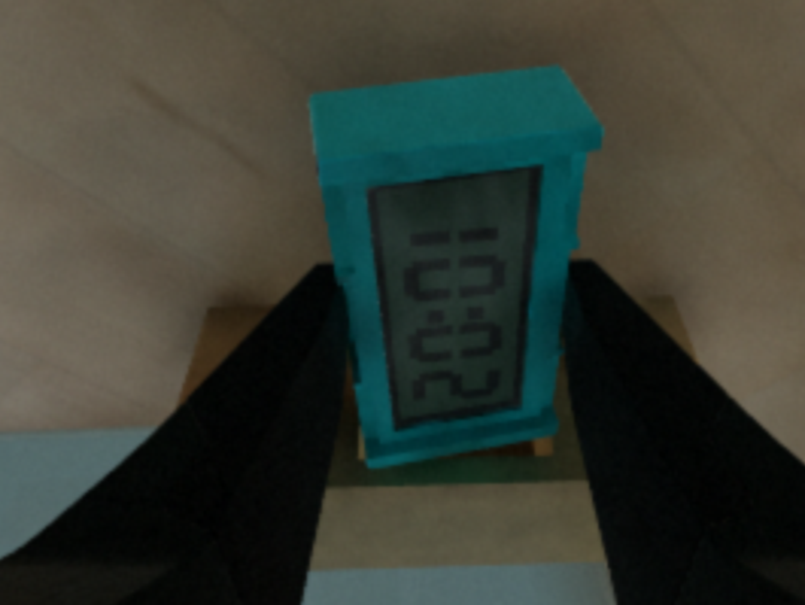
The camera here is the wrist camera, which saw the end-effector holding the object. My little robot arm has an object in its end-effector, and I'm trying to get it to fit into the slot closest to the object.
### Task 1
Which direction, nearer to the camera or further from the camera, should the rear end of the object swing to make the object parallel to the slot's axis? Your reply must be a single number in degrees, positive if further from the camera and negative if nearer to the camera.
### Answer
2
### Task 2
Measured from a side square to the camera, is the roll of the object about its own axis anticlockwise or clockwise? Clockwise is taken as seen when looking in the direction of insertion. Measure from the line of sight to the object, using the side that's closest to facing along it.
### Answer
anticlockwise
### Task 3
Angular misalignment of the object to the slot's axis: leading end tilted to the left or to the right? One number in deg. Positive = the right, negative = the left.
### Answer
1
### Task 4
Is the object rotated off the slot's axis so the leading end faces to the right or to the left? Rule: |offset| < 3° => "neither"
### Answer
neither
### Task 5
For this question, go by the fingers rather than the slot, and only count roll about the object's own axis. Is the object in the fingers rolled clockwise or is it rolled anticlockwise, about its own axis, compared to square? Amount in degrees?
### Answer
anticlockwise, 12°
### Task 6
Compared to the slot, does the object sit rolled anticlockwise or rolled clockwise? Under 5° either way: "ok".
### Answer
anticlockwise
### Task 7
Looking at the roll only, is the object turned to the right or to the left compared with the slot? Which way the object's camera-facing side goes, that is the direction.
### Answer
right
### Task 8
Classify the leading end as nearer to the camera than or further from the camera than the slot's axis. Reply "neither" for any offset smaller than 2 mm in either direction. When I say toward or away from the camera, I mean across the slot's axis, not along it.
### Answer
neither
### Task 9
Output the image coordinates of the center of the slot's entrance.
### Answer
(454, 418)
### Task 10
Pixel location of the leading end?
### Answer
(454, 415)
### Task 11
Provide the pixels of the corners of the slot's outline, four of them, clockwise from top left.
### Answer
(363, 384), (541, 380), (554, 454), (357, 460)
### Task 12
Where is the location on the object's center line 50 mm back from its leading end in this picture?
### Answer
(451, 190)
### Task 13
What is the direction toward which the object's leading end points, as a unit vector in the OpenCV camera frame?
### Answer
[0.02, 0.73, 0.68]
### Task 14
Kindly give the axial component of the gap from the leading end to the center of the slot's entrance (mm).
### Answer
1.9 mm
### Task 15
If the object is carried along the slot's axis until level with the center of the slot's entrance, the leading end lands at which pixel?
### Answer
(454, 421)
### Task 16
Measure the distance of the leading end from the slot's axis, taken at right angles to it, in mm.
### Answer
0.9 mm
